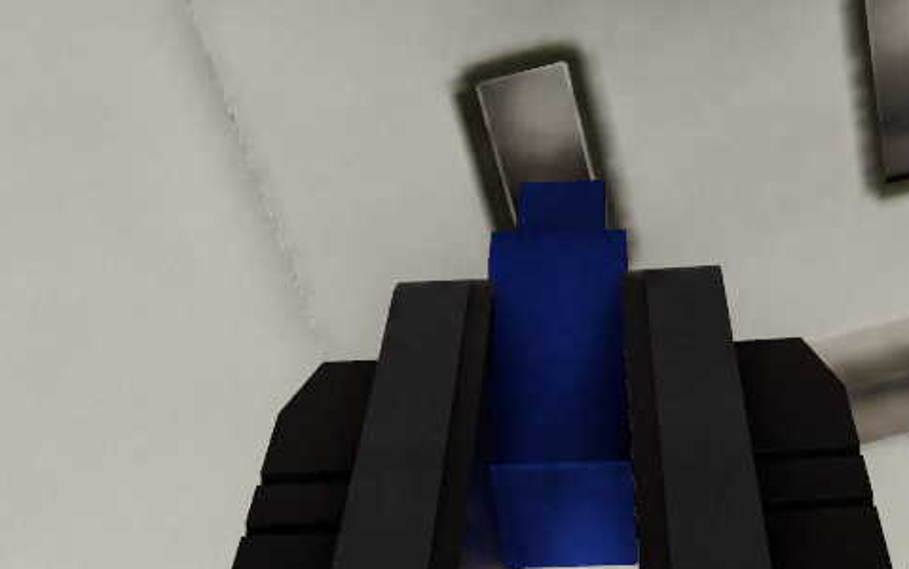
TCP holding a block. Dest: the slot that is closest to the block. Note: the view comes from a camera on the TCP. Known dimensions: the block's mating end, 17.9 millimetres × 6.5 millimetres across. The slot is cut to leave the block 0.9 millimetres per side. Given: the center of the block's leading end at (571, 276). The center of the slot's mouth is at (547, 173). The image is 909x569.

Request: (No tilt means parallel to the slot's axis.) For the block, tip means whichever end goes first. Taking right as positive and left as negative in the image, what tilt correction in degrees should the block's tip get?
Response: -9°
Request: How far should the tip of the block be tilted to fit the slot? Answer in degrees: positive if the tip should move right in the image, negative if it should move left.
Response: -9°
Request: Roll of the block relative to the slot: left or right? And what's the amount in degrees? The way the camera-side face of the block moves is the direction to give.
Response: 8° right
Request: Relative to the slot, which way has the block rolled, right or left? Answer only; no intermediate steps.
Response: right
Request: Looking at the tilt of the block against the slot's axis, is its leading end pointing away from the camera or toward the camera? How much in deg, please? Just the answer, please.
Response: 6° toward
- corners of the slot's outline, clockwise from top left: (475, 85), (570, 62), (613, 253), (526, 275)
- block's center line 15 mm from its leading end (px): (568, 402)
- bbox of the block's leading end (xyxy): [519, 177, 617, 365]
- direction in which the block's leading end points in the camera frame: [-0.01, -0.62, 0.79]
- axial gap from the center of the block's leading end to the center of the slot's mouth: 20.4 mm
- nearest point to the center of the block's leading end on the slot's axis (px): (574, 277)
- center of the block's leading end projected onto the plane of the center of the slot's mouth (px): (545, 172)
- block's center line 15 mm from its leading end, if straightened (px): (597, 378)
